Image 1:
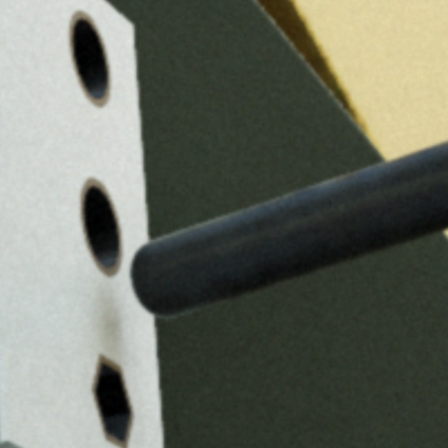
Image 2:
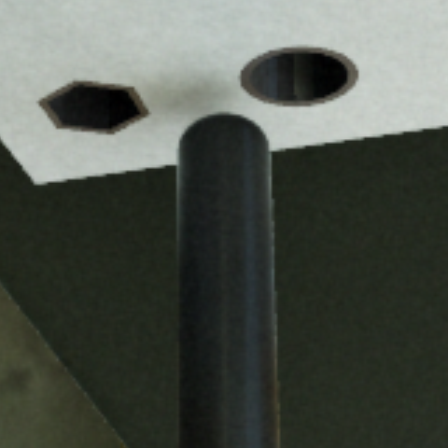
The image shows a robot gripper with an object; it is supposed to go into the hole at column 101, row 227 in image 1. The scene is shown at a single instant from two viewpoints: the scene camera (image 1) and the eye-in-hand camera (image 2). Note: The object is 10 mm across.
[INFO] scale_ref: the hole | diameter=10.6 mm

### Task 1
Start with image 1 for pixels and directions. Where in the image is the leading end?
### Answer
[143, 285]
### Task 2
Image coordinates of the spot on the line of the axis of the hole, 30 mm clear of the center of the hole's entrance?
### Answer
[324, 178]
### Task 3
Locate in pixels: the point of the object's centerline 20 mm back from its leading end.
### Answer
[279, 240]
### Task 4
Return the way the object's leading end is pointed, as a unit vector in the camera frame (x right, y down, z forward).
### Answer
[-0.83, 0.27, 0.50]
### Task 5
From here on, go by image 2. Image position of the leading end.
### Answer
[223, 130]
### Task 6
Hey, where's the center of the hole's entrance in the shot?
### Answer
[299, 77]
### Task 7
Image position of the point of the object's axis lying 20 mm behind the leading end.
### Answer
[225, 283]
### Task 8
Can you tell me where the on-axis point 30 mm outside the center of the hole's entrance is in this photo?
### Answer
[309, 333]
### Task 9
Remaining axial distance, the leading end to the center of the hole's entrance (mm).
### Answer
4.9 mm
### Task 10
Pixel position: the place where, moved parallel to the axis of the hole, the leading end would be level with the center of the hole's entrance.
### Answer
[222, 91]
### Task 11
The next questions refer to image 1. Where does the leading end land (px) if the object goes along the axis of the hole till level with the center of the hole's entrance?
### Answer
[107, 293]
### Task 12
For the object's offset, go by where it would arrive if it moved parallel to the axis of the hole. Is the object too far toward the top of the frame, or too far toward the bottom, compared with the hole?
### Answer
Too far toward the bottom
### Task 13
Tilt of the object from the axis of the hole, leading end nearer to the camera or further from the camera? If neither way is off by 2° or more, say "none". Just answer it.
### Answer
further
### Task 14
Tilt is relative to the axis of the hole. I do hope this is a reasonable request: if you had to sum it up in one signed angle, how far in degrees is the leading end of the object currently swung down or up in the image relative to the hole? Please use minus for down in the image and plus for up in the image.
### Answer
-6°
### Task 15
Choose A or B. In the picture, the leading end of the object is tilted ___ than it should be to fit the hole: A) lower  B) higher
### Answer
A
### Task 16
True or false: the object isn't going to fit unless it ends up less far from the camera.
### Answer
False
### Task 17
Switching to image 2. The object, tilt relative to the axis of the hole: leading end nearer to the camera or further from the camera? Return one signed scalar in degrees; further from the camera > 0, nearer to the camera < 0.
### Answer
10
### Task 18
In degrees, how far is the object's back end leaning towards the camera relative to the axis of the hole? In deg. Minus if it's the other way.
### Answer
10
